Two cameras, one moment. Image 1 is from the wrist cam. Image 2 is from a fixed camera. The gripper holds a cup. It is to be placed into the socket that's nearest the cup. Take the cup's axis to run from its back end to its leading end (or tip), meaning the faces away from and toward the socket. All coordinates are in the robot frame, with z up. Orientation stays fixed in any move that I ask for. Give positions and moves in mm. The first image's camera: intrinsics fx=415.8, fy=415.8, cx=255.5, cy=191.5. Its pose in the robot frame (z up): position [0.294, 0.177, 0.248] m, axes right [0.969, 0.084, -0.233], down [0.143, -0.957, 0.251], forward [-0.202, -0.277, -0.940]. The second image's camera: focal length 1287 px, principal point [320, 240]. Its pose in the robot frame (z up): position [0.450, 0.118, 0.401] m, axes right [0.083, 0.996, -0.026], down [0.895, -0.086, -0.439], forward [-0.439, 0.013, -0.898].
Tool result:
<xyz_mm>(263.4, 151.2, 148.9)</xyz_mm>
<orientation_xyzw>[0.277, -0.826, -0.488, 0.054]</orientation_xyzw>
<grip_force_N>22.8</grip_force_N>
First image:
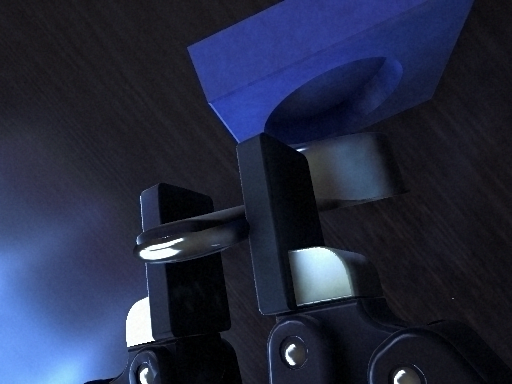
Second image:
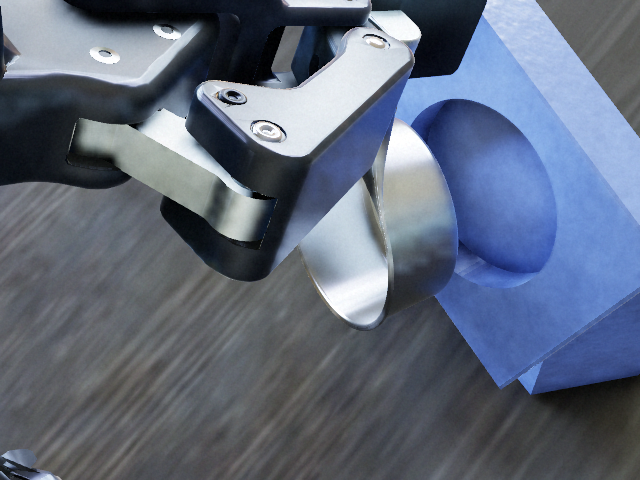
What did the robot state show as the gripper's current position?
(263.4, 151.2, 148.9)
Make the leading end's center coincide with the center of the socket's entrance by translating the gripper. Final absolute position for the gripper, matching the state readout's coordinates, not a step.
(265.9, 169.2, 155.8)
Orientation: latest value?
[0.277, -0.826, -0.488, 0.054]
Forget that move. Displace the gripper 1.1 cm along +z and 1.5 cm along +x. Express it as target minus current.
(15.0, 0.0, 11.0)
